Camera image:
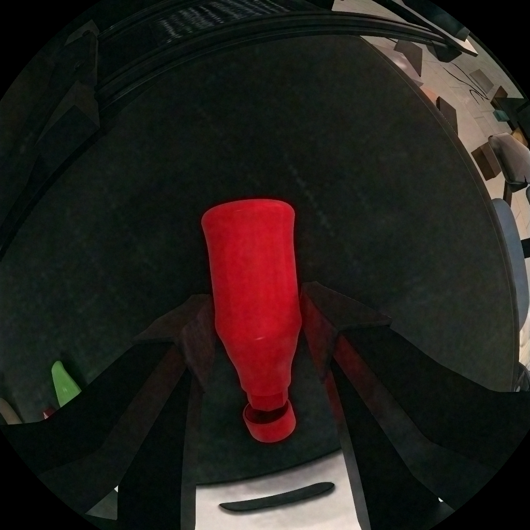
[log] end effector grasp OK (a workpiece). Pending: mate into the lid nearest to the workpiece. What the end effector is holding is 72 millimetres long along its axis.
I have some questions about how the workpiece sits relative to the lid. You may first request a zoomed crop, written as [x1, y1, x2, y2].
[130, 290, 340, 500]
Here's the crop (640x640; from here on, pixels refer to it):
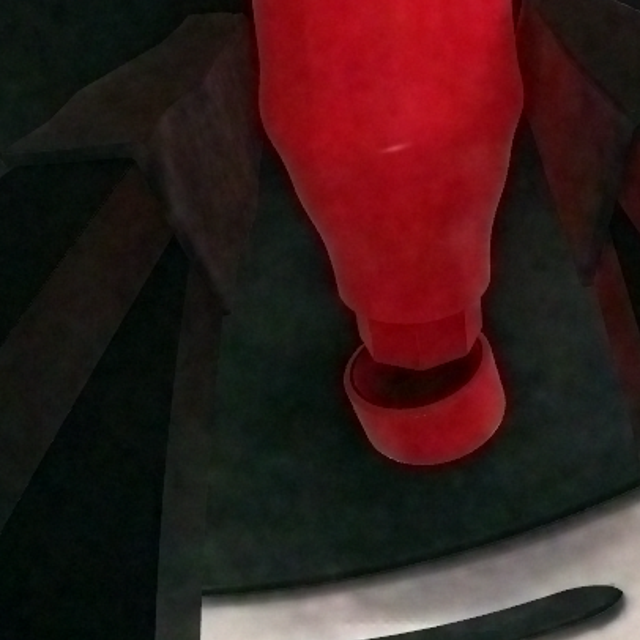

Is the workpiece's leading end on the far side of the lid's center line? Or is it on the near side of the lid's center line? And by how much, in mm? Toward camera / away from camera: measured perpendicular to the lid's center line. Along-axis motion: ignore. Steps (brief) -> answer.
Leading end at (420, 332), lid at (415, 361)
Gap along the axis ≈ 5.2 mm
Pushed straight in, it lands at (430, 359)
Its miss has a component of 2.5 px to the near side
Scale that way ≈ 4.62 px/mm
Offset = 2.5 / 4.62 = 0.5 mm
So: Near side, 0.5 mm

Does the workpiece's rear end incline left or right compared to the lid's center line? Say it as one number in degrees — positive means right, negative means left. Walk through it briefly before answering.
Leading end at (420, 332)
30 mm back along its center line: (396, 127)
If it were straight, that would be at (355, 134)
The difference has a component of 40.7 px right
At about 8.84 px/mm, that's 40.7 / 8.84 = 4.6 mm
Its rear end leans asin(4.6 / 30) = 9° that way, so its leading end points left
So: +9

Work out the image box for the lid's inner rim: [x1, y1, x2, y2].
[353, 321, 478, 406]

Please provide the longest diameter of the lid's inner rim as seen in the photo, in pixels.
129 px

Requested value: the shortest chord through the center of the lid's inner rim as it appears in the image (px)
79 px

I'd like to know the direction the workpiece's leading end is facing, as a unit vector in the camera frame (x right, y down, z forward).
[0.10, 0.99, 0.06]

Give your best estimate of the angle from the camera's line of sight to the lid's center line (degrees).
49°
